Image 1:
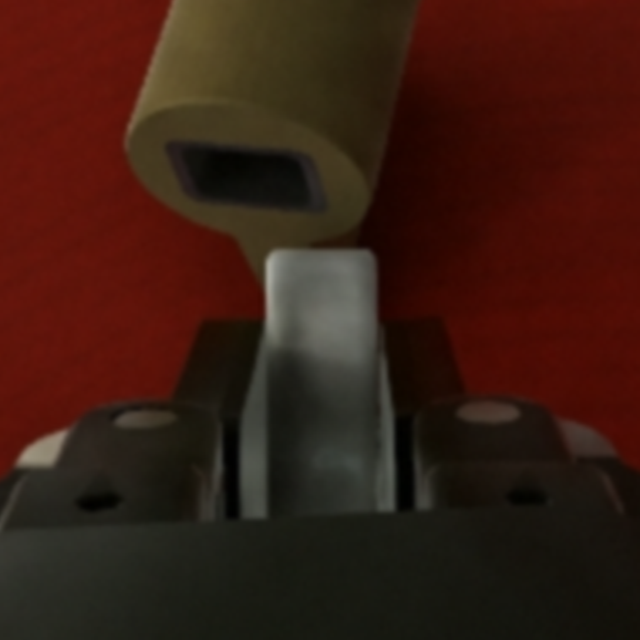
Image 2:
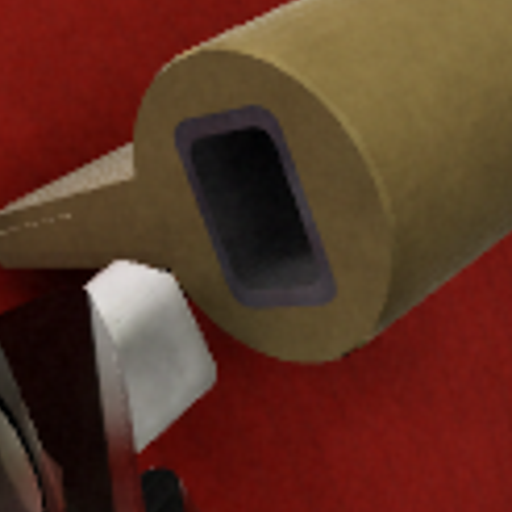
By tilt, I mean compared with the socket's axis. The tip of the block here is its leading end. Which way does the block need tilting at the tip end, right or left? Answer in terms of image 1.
Right
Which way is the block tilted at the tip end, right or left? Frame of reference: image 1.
Left
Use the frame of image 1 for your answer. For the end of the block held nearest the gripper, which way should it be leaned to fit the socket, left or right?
left
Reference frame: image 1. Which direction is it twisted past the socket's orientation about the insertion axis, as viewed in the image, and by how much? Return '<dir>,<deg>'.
clockwise,11
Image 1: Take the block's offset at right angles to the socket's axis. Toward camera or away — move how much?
7.5 mm toward the camera.
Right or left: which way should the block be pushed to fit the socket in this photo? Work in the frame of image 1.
It should be pushed to the left.
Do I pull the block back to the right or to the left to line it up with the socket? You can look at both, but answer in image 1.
left
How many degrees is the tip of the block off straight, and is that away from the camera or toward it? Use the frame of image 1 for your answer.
5°, toward the camera
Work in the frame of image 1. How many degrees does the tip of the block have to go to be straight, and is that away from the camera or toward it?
5°, away from the camera
